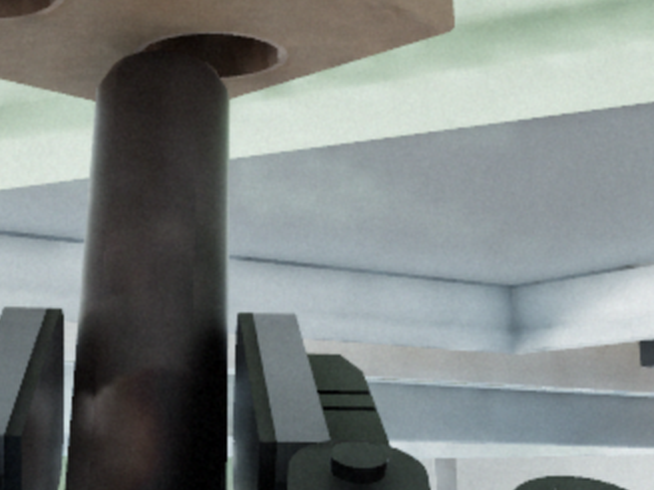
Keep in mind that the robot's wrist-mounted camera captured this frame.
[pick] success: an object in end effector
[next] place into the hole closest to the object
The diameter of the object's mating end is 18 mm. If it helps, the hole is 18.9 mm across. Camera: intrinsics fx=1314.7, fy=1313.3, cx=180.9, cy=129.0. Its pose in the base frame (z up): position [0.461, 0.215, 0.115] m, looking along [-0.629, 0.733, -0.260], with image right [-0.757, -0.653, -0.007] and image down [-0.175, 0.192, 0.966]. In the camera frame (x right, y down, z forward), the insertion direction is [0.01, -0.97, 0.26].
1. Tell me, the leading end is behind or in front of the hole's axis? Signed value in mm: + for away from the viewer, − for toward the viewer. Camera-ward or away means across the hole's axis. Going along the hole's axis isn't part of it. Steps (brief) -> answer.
Leading end at [163, 79], hole at [210, 56]
Gap along the axis ≈ 3.4 mm
Pushed straight in, it lands at [163, 55]
Its miss has a component of 1.1 px toward the viewer
Scale that way ≈ 2.32 px/mm
Offset = 1.1 / 2.32 = 0.5 mm
Answer: -0.5
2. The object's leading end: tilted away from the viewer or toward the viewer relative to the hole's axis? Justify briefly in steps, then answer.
If it were straight, the object would be seen about 73° from end-on
It's seen about 60° from end-on
Its tail end leans 73 - 60 = 13° toward the viewer, so its leading end points away from the viewer
Answer: away
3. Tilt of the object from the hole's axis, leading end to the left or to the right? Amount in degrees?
right, 1 deg
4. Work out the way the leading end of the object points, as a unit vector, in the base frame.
[-0.16, 0.15, -0.97]
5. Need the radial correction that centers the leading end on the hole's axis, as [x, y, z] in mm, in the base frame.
[-5.1, -3.8, 0.0]
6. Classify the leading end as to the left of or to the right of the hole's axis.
left
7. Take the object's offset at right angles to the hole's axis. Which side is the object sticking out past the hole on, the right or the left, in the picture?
left
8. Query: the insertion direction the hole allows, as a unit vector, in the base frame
[0.00, 0.00, -1.00]
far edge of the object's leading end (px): [163, 109]
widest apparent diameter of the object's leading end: 121 px
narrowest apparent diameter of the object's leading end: 61 px
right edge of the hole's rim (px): [281, 57]
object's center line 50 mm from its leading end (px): [147, 450]
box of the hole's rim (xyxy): [140, 33, 280, 77]
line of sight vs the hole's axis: 72 deg
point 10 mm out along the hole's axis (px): [210, 128]
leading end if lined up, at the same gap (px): [210, 80]
